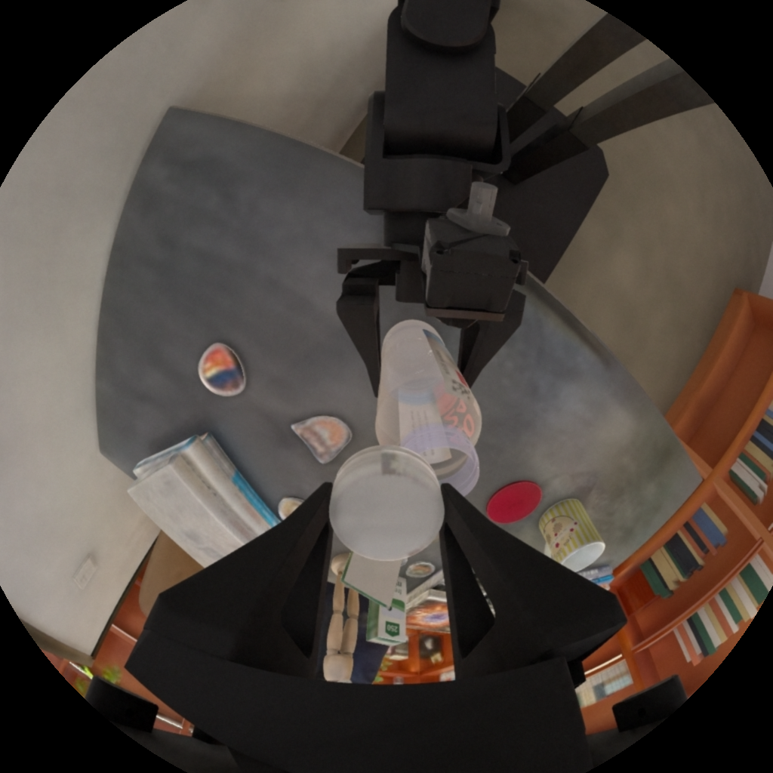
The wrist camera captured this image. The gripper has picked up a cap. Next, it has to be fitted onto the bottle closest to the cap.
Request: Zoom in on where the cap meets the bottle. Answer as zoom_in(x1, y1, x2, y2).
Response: zoom_in(220, 310, 500, 590)
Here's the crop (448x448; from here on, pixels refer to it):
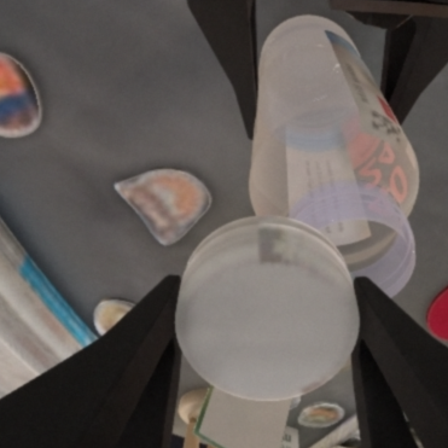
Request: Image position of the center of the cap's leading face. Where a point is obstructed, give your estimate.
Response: [266, 292]
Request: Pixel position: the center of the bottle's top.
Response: [351, 269]
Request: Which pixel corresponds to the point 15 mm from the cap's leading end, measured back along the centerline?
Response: [267, 322]
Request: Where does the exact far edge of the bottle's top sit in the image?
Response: [352, 314]
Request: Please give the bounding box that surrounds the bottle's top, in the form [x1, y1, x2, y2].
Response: [286, 216, 415, 314]
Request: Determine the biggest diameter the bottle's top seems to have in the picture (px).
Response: 132
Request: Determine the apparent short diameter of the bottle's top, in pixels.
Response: 96
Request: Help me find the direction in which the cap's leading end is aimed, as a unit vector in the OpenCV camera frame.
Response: [-0.01, -0.11, 0.99]
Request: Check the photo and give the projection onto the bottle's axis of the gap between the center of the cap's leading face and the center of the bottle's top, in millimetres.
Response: 8
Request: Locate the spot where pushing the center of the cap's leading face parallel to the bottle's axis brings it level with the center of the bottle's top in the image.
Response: [267, 271]
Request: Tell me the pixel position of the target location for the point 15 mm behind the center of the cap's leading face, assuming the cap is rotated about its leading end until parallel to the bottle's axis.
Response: [265, 338]
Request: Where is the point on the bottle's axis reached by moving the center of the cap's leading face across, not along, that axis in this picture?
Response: [355, 290]
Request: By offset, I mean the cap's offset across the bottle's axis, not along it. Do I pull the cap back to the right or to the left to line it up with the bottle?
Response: right
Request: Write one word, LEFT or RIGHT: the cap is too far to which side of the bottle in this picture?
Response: LEFT
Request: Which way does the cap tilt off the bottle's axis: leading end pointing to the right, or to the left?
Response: left
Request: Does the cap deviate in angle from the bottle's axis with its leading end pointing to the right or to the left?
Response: left
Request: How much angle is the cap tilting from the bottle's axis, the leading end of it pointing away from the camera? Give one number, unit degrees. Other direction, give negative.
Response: 17
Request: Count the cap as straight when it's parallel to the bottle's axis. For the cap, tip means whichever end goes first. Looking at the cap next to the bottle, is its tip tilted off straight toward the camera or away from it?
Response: Its tip is tilted off away from the camera.
